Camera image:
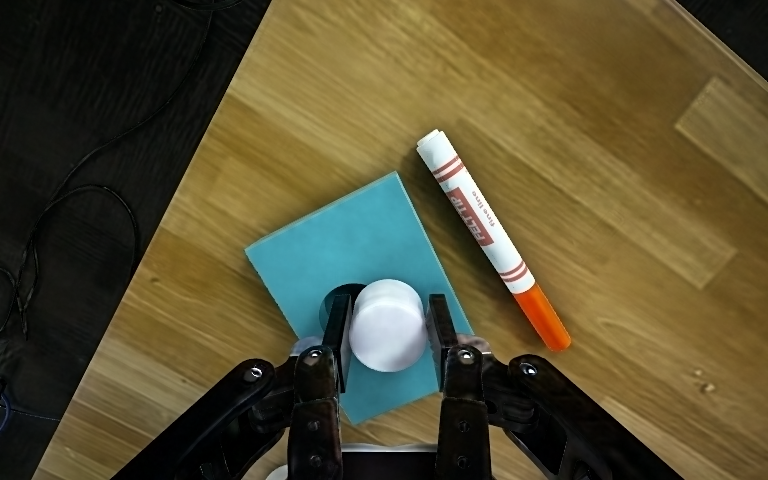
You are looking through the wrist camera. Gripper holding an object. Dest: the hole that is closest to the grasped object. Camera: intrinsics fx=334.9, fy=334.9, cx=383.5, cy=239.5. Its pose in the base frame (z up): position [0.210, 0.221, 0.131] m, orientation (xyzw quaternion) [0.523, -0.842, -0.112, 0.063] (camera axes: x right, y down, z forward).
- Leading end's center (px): [388, 311]
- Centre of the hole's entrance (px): [355, 317]
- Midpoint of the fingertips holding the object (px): [388, 310]
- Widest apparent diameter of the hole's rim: 73 px
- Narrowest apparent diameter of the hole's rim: 65 px
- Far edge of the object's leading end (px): [384, 342]
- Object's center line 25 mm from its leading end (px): [388, 338]
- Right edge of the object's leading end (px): [422, 314]
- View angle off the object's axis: 26.5 degrees
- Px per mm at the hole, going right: 2.0
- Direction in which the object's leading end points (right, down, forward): [0.02, -0.25, 0.97]
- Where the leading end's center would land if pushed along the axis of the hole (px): [388, 310]

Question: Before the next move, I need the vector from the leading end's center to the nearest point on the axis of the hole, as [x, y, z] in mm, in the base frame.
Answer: [4.0, 16.7, 0.0]

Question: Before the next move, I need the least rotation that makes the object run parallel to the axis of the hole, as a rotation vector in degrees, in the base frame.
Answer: [0, 0, 0]

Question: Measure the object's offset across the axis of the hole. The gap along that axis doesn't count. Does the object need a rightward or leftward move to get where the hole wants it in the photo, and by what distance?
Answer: Leftward, 16.3 mm

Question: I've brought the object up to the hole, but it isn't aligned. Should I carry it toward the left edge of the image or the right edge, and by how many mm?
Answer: The left edge, 16.3 mm

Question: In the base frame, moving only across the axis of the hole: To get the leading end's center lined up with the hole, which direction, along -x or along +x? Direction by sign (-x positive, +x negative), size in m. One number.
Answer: -0.0040

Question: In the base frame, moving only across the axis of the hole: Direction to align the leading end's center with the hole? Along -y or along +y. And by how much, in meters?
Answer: +y, 0.0167 m

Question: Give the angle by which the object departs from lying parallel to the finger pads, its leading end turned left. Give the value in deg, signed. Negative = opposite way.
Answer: 0.5

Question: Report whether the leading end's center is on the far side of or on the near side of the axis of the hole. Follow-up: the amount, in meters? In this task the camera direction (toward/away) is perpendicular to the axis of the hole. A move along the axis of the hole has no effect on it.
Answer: Near side, 0.0055 m

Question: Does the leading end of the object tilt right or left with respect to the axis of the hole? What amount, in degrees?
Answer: Right, 0.4 degrees

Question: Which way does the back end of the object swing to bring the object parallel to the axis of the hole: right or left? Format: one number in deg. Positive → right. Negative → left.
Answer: 0.4
